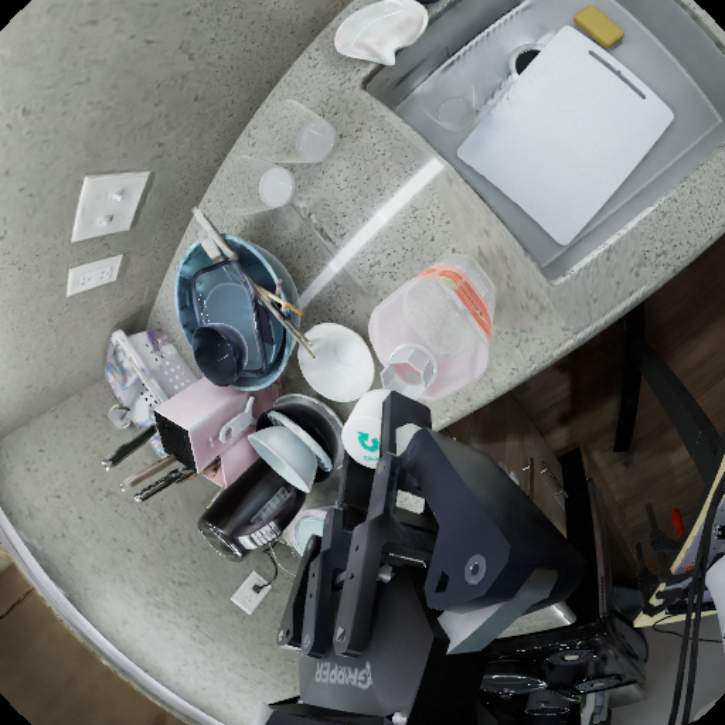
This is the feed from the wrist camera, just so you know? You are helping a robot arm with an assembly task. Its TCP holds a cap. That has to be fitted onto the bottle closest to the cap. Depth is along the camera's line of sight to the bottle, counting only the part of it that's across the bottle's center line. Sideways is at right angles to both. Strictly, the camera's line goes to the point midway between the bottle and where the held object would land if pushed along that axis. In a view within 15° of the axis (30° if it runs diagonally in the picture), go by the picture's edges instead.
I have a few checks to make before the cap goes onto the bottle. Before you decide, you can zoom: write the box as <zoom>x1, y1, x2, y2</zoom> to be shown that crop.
<zoom>310, 320, 460, 470</zoom>
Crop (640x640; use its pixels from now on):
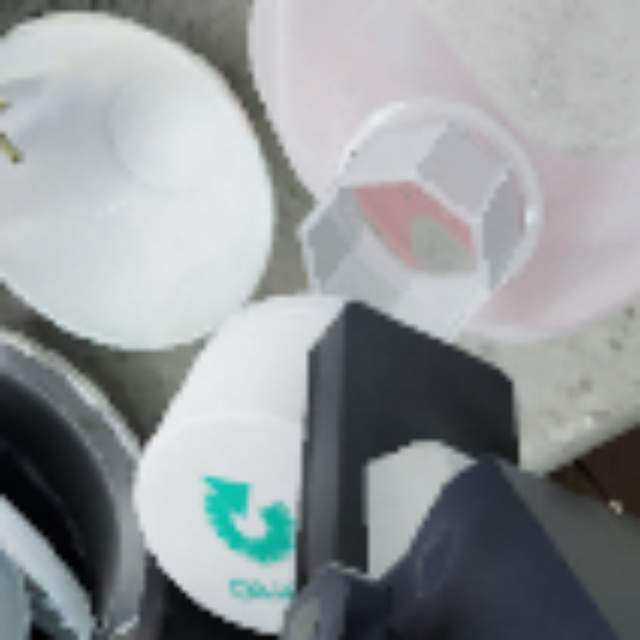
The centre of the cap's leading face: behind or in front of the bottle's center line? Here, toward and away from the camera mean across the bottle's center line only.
Behind
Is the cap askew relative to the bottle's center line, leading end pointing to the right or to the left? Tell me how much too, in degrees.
Left, 2°
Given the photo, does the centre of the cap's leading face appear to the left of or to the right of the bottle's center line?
Right
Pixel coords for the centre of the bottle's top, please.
[393, 261]
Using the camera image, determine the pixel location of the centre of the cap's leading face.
[329, 415]
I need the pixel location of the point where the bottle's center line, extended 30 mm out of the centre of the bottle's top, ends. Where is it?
[319, 371]
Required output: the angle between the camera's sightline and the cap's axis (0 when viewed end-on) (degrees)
37°
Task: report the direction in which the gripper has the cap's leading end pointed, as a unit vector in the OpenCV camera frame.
[0.36, -0.39, 0.85]
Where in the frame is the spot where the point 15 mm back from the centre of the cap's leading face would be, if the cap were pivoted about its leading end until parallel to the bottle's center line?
[284, 486]
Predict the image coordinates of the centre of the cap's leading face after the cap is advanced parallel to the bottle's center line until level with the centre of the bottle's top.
[405, 294]
